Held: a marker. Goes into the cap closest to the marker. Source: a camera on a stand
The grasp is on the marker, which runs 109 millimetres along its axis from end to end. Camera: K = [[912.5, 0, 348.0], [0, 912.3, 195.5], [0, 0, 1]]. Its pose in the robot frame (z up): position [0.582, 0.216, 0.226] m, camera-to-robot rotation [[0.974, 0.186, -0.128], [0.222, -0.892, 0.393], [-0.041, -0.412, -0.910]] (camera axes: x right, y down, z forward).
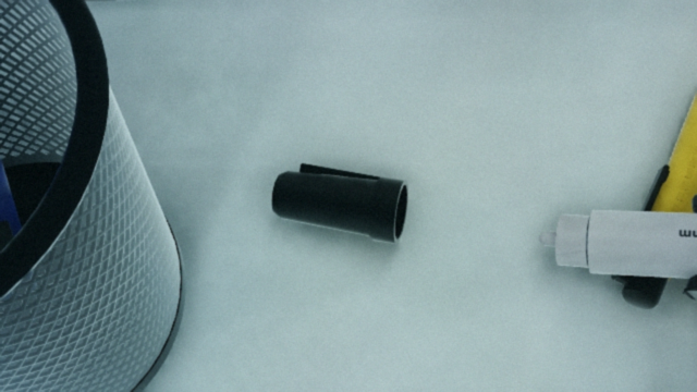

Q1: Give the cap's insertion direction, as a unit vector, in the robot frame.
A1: [-0.99, 0.00, -0.11]

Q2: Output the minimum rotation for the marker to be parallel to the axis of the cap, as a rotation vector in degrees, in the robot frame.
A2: [0, 11, -2]

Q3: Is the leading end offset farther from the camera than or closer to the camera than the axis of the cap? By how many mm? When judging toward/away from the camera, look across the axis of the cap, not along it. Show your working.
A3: Leading end at (538, 238), cap at (401, 211)
Gap along the axis ≈ 34.8 mm
Pushed straight in, it lands at (403, 217)
Its miss has a component of 3.1 px farther from the camera
Scale that way ≈ 0.64 px/mm
Offset = 3.1 / 0.64 = 4.8 mm
Final answer: Farther, 4.8 mm

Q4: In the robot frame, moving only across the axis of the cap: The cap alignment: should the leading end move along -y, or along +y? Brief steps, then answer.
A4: Move down in the image ≈ -1.4 mm, along [0.04, -0.92, -0.39]
Move farther from the camera ≈ -4.9 mm, along [0.10, 0.39, -0.91]
y: -1.4 × -0.92 + -4.9 × 0.39 = -0.6 mm
Final answer: -y

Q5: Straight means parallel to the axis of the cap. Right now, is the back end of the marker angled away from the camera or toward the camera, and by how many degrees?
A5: Toward the camera, 10 degrees

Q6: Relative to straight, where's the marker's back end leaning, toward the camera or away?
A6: It's leaning toward the camera.

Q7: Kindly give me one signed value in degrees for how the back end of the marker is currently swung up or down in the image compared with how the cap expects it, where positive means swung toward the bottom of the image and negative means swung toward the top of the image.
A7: -6°

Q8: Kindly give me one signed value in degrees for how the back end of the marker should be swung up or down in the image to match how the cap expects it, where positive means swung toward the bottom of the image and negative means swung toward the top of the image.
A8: +6°
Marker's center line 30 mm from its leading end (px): (664, 243)
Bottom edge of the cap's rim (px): (397, 239)
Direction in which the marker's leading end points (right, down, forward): [-0.92, -0.02, 0.38]
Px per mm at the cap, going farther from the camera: 0.7
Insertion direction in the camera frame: [-0.96, -0.14, 0.22]
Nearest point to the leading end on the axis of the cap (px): (539, 232)
